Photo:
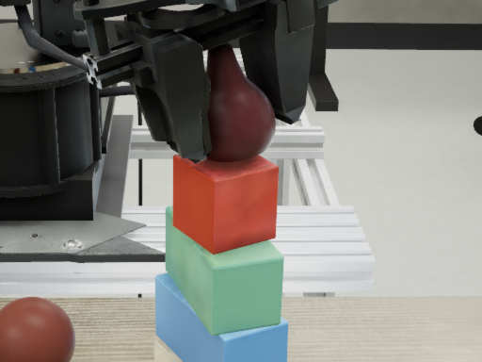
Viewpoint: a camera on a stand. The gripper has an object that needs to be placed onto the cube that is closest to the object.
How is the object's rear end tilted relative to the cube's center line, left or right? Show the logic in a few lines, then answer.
Bottom at (234,145)
30 mm back along its center line: (223,71)
If it were straight, that would be at (236,67)
The difference has a component of 12.8 px left
At about 2.75 px/mm, that's 12.8 / 2.75 = 4.7 mm
Its rear end leans asin(4.7 / 30) = 9° that way, so its bottom points right
So: left
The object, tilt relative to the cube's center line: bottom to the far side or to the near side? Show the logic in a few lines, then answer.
If it were straight, the object would be seen about 70° from end-on
It's seen about 65° from end-on
Its rear end leans 70 - 65 = 5° to the near side, so its bottom points to the far side
So: far side
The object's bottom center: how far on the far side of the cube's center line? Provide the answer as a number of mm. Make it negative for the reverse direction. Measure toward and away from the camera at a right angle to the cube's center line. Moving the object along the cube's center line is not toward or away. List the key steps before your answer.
Bottom at (234,145), cube at (226,160)
Gap along the axis ≈ 5.2 mm
Pushed straight on, it lands at (234,158)
Its miss has a component of 2.0 px to the far side
Scale that way ≈ 0.93 px/mm
Offset = 2.0 / 0.93 = 2.2 mm
So: +2.2
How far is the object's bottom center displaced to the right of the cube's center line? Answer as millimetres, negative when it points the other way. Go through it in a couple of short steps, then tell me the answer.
Bottom at (234,145), cube at (226,160)
Gap along the axis ≈ 5.2 mm
Pushed straight on, it lands at (234,158)
Its miss has a component of 8.0 px right
Scale that way ≈ 2.66 px/mm
Offset = 8.0 / 2.66 = 3.0 mm
So: +3.0
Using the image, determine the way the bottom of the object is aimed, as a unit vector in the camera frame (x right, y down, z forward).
[0.13, 0.88, 0.46]
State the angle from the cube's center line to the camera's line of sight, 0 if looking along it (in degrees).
69°
